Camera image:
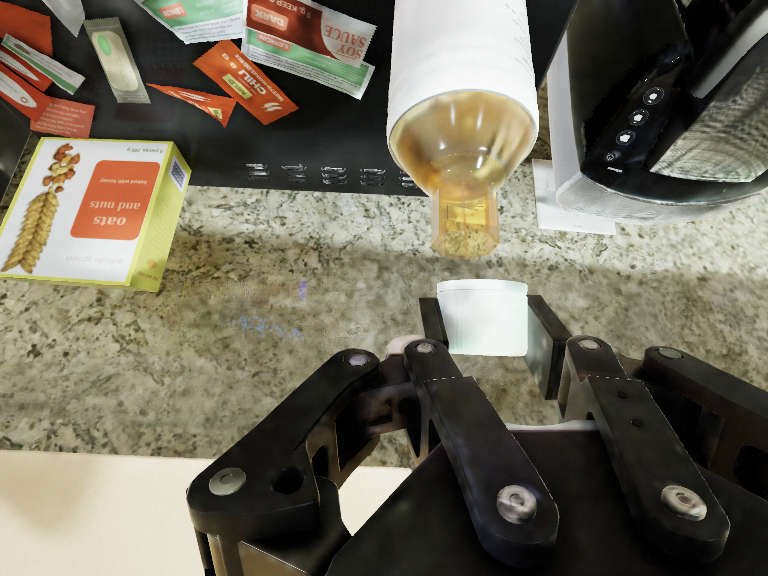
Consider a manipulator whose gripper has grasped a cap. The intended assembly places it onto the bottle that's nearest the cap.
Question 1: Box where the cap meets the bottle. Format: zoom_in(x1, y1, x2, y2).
zoom_in(390, 150, 650, 410)
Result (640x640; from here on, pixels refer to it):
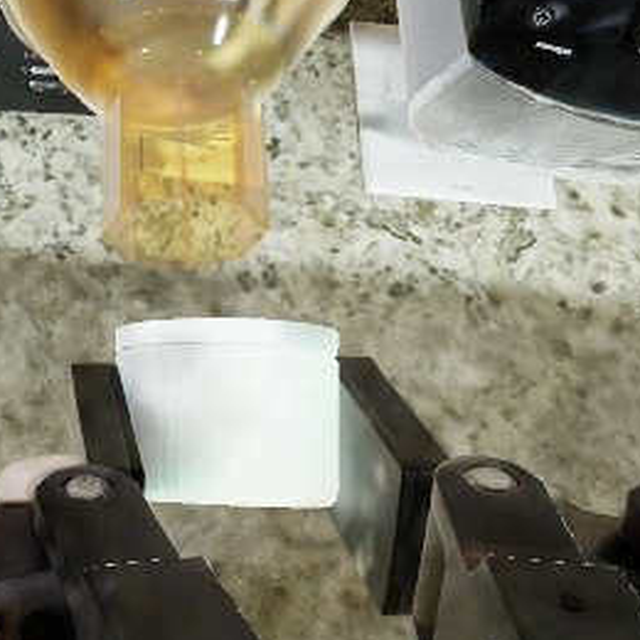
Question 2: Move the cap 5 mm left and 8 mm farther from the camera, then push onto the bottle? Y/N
No. Swing the cap's back end 3° right and 16° closer to the camera, pivoting on its leading end. Then make that move, and guide it straight on.
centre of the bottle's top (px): x=184, y=233
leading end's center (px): x=224, y=331
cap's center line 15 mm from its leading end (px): x=222, y=434
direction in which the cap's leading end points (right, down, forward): [0.04, -0.99, 0.12]
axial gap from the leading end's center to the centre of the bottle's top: 21 mm
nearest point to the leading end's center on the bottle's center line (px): x=188, y=353
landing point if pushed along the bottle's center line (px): x=218, y=208
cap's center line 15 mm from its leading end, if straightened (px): x=228, y=429
